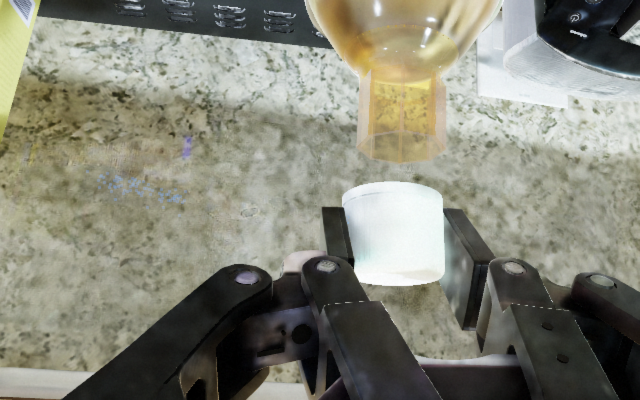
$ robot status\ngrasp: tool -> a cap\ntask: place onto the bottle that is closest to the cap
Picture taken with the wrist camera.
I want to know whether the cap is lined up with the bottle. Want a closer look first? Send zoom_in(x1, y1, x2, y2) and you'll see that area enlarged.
zoom_in(230, 90, 490, 350)
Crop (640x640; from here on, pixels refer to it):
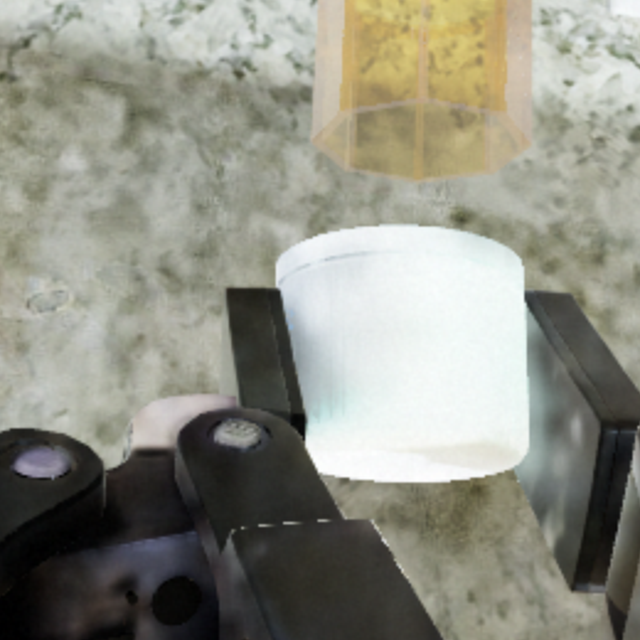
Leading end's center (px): (397, 270)
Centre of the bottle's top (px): (419, 144)
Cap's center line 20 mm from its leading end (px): (395, 420)
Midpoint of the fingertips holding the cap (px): (385, 355)
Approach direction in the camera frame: [0.06, -0.95, 0.29]
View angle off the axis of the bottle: 67 degrees
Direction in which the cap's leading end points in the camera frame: [0.06, -0.93, 0.36]
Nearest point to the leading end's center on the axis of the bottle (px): (418, 241)
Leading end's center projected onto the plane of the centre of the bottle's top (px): (399, 179)
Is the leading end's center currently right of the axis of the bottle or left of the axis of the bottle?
Left
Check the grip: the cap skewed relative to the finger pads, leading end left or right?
Right
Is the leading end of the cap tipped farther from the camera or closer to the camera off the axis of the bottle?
Farther
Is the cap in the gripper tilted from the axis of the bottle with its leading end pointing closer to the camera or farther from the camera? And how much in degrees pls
Farther, 4 degrees
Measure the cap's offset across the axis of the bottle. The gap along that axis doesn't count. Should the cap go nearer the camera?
Yes
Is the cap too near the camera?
No
